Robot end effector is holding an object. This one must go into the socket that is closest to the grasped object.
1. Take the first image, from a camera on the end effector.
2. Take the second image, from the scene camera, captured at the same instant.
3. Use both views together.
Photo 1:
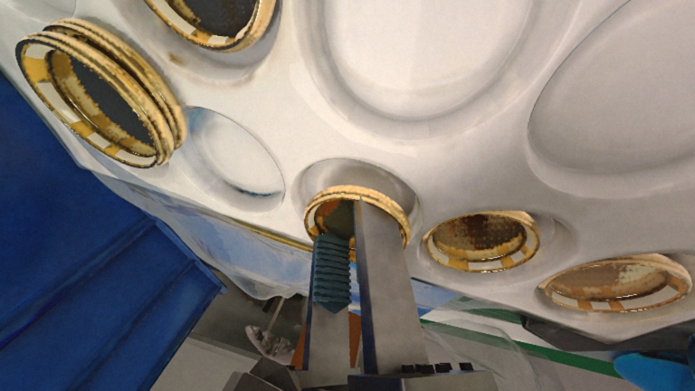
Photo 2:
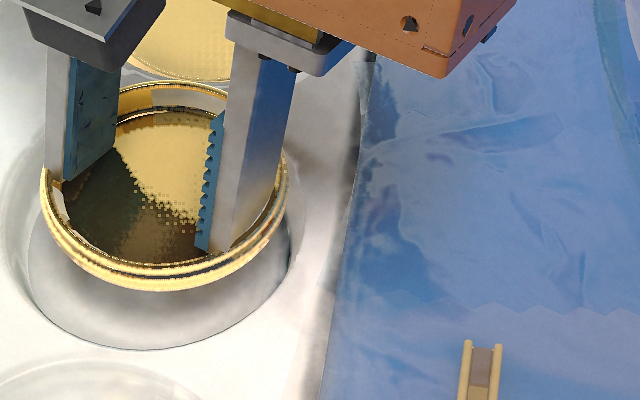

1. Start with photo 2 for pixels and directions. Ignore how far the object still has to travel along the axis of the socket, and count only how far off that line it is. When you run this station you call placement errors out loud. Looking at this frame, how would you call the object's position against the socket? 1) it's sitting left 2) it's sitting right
2

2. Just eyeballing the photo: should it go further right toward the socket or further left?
It should go further left.

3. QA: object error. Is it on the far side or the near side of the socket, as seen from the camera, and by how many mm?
Far side, 3.1 mm

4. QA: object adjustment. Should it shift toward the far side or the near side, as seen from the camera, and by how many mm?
Near side, 3.1 mm
